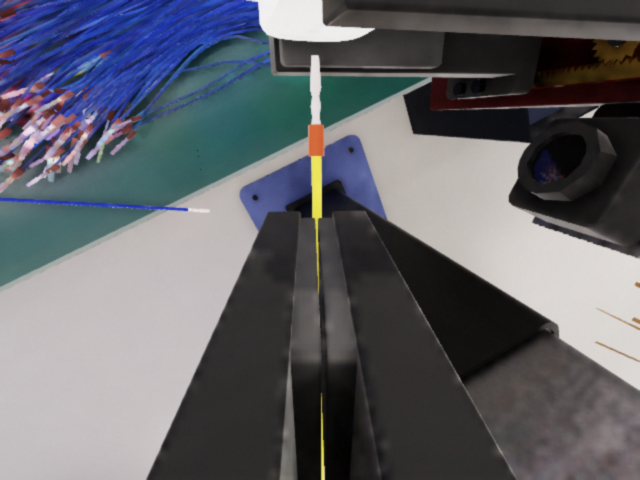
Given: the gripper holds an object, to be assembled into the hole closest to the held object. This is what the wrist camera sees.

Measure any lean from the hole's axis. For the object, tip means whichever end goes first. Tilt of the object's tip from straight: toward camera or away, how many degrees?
Away, 8.8°
